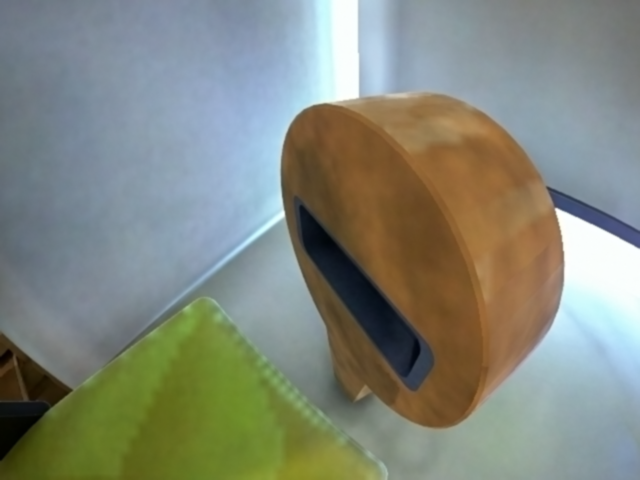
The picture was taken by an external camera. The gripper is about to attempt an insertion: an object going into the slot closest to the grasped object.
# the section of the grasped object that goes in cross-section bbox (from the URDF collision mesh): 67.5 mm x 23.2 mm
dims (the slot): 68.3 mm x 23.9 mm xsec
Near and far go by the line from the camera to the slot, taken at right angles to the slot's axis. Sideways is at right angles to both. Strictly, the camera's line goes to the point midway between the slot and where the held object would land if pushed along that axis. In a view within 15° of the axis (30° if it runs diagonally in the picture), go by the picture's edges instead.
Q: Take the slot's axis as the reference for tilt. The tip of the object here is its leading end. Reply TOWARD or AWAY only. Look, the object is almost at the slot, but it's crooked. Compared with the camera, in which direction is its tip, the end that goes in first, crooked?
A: AWAY

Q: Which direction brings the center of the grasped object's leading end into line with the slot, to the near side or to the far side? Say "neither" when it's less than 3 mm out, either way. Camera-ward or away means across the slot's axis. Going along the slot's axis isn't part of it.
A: far side

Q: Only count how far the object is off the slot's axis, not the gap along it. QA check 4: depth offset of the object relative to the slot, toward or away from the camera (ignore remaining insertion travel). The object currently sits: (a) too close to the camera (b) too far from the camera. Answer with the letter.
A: a

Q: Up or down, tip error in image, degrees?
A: Up 16.0°

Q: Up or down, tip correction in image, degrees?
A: Down 16.0°

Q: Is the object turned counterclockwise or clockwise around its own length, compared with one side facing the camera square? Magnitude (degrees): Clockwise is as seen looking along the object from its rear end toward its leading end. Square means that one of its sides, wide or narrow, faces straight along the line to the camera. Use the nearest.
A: 19.7° counterclockwise

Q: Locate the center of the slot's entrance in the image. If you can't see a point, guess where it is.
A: x=346, y=282

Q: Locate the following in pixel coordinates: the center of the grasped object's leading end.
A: x=288, y=384

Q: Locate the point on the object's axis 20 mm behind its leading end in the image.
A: x=229, y=433

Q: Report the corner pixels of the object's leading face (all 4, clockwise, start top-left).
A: x=208, y=290, x=394, y=468, x=381, y=471, x=229, y=326

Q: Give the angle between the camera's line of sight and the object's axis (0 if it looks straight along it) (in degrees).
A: 84.3

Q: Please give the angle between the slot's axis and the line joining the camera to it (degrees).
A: 69.6

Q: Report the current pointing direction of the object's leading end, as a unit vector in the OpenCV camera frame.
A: [0.70, -0.52, 0.48]

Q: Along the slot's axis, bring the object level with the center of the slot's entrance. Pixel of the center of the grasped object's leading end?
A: x=387, y=333
